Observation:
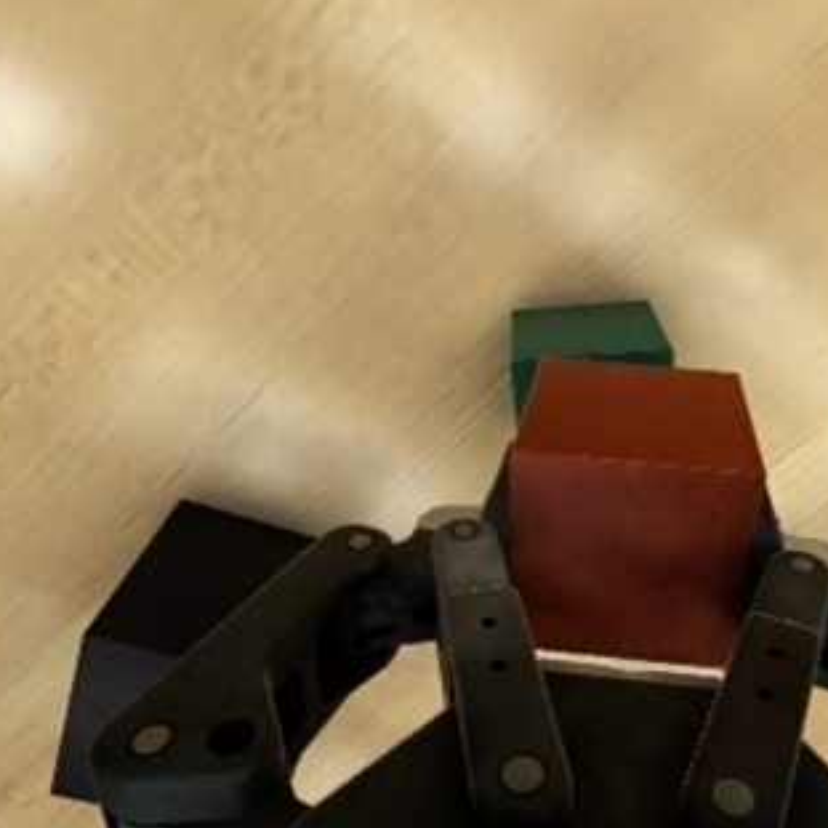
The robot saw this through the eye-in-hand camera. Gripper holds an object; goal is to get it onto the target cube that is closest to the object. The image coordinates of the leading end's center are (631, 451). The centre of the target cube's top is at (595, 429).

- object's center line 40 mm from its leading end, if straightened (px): (657, 539)
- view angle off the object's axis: 28 degrees
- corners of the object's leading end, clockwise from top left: (541, 356), (739, 371), (714, 538), (535, 522)
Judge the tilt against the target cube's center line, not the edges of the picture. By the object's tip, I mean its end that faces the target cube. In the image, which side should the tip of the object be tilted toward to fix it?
Left
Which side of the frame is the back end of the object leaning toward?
Left
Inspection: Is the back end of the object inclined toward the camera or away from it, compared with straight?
The back end is inclined 2° toward the camera.
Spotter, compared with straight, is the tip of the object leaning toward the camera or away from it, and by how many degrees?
Away from the camera, 2°
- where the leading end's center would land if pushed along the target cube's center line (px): (624, 429)
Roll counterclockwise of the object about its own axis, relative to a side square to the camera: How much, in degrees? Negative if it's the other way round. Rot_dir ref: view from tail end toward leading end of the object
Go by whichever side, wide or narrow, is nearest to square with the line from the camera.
-3
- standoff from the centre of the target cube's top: 13.1 mm
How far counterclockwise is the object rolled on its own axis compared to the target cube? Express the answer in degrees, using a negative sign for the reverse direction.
-6
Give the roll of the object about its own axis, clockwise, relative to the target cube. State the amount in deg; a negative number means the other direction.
6
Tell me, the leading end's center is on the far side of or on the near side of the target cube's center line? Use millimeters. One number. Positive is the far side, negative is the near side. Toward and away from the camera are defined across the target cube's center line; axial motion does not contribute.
2.3
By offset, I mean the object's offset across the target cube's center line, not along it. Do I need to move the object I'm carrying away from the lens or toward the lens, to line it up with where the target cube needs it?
I need to move it toward the lens.
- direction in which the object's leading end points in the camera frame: [0.10, -0.42, 0.90]
